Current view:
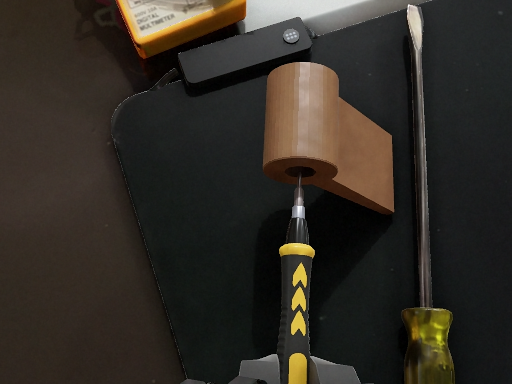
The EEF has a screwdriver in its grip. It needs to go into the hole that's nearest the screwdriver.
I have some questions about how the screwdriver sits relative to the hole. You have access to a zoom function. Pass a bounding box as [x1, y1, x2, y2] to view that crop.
[250, 140, 350, 240]
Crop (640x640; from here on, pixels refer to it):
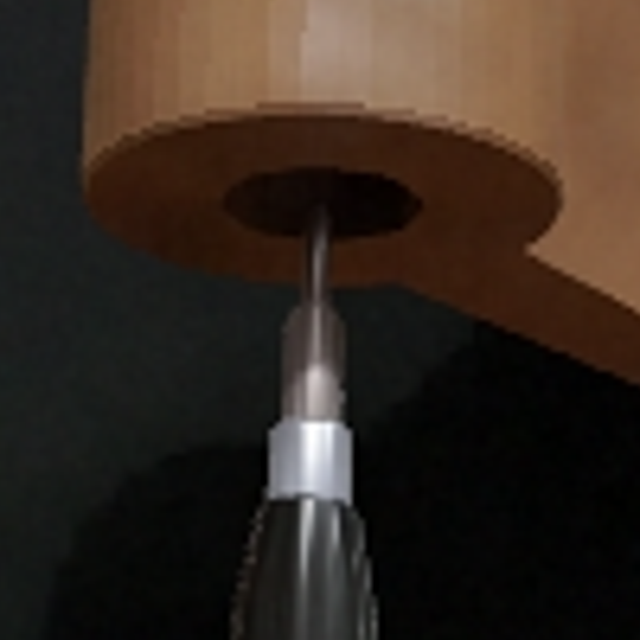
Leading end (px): (319, 195)
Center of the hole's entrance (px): (321, 205)
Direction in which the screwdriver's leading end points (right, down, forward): [0.06, -0.95, 0.31]

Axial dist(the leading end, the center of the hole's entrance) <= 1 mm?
Yes
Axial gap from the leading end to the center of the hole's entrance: 0.2 mm
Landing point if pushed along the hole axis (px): (319, 193)
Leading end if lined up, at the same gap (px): (321, 207)
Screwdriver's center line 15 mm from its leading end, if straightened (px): (313, 406)

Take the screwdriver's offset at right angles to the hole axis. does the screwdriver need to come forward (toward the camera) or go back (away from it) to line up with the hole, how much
back, 2.2 mm

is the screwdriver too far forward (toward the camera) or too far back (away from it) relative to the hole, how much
too far forward, 2.2 mm

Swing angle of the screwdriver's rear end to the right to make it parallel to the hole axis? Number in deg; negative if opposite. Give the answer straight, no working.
0
